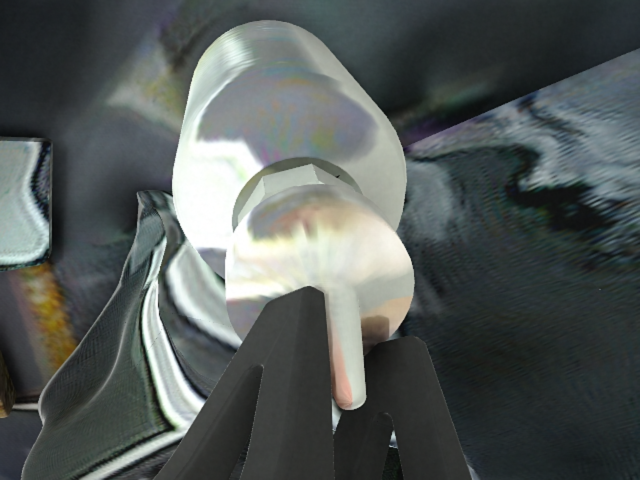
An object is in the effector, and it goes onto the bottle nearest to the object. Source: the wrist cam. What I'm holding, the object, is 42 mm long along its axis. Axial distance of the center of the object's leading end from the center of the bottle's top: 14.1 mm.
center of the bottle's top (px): [305, 242]
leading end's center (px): [312, 262]
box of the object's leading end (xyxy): [225, 182, 397, 331]
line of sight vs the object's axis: 32 degrees
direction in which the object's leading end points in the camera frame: [-0.16, -0.48, 0.87]
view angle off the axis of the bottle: 30 degrees
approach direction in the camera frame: [-0.15, -0.48, 0.87]
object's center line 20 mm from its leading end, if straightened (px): [327, 318]
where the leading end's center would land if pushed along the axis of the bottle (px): [304, 231]
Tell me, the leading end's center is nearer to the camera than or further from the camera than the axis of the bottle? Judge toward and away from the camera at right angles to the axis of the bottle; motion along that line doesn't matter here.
nearer
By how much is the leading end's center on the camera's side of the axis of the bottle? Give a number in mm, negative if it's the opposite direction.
2.8
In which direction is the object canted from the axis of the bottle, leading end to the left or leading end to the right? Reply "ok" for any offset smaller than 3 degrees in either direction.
ok
